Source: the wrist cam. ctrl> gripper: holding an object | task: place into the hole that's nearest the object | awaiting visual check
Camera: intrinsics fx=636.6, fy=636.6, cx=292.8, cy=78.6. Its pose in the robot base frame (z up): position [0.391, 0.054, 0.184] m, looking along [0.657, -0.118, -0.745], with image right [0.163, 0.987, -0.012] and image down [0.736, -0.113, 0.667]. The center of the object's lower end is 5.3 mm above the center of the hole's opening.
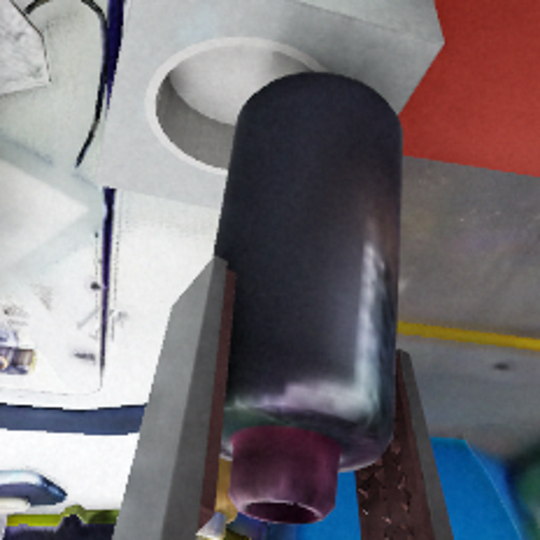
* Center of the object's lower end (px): [319, 128]
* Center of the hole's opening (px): [245, 114]
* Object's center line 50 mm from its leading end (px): [306, 263]
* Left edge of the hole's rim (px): [155, 111]
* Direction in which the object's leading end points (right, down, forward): [0.10, -0.67, 0.74]
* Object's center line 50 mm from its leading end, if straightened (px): [322, 263]

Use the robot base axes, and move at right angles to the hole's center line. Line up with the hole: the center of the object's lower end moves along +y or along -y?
-y

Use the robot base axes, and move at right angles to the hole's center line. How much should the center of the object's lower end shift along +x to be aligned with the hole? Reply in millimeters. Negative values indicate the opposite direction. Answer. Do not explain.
-4.6

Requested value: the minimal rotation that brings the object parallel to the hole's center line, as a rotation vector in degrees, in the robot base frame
[-5, 0, 0]

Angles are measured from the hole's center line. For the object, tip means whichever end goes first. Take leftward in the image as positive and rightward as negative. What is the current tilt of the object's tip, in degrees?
-5°

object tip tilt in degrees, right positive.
5

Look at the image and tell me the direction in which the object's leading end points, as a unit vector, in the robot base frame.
[0.01, 0.09, -1.00]

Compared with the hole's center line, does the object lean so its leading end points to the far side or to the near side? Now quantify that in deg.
Near side, 1°

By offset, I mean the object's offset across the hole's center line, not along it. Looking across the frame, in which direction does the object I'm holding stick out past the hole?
To the right.

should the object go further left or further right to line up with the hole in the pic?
further left
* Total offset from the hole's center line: 24.7 mm
